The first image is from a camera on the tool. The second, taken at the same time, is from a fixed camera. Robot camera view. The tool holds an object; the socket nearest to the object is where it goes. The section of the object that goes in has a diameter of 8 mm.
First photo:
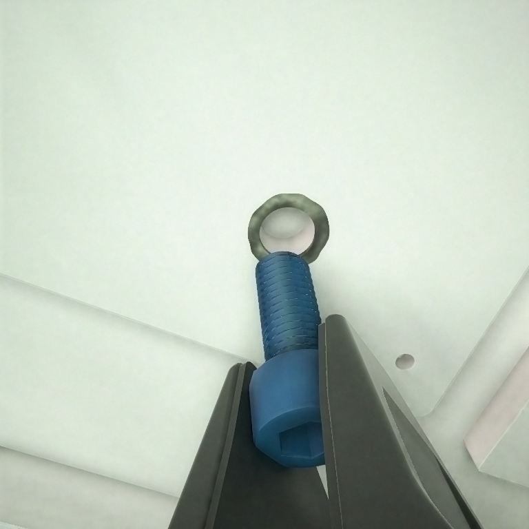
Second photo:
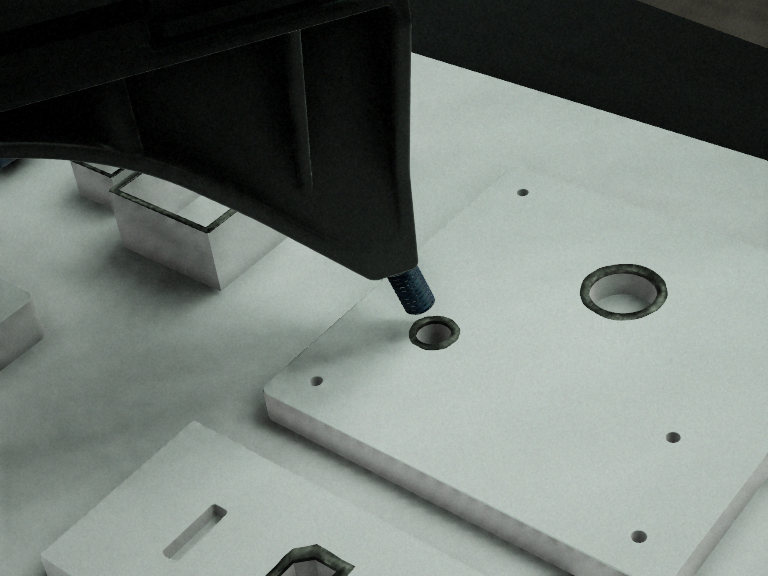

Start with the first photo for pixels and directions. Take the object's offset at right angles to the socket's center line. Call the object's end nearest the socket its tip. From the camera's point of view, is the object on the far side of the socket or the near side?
The far side
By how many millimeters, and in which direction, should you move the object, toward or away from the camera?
2.7 mm toward the camera
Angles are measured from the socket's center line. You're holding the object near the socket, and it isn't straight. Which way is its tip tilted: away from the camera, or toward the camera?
toward
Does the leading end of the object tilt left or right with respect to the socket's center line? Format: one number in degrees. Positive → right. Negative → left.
0.0
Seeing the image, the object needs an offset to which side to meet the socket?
The right
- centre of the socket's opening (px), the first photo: (287, 234)
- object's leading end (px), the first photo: (282, 271)
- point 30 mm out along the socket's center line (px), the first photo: (307, 330)
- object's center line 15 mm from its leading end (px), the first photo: (295, 348)
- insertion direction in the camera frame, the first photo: [-0.04, -0.40, 0.91]
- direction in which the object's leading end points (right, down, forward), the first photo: [-0.09, -0.65, 0.75]
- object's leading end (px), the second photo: (420, 304)
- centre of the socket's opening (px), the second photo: (433, 332)
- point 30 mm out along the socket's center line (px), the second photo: (422, 237)
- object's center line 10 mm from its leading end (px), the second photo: (404, 275)
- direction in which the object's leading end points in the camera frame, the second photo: [0.40, 0.72, 0.56]
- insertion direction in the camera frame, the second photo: [0.11, 0.77, 0.63]
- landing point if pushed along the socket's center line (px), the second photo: (423, 327)
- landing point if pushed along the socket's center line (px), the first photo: (279, 251)
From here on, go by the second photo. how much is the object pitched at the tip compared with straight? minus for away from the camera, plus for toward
+2.4°
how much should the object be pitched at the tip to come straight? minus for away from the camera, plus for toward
-2.4°
